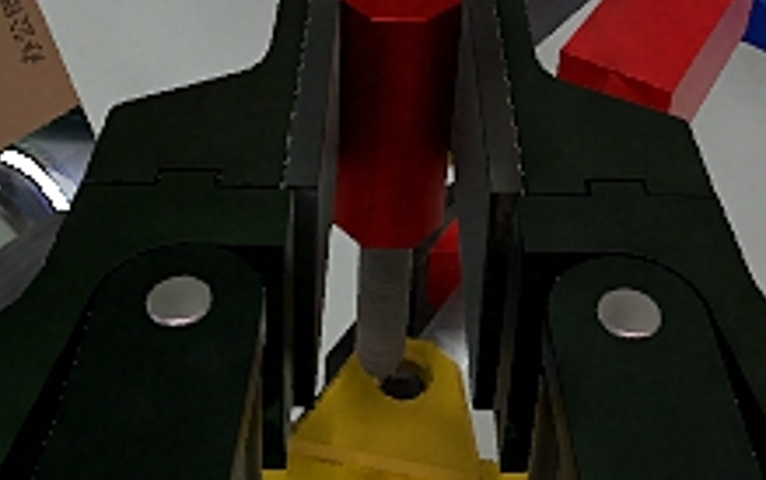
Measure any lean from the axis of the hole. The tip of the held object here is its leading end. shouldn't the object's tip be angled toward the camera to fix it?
yes

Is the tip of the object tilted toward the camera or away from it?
away

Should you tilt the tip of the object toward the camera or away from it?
toward

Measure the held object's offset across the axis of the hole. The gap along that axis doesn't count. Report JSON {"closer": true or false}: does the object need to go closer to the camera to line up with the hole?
{"closer": false}

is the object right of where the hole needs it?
no

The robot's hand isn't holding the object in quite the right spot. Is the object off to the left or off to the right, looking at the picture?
It's off to the left.
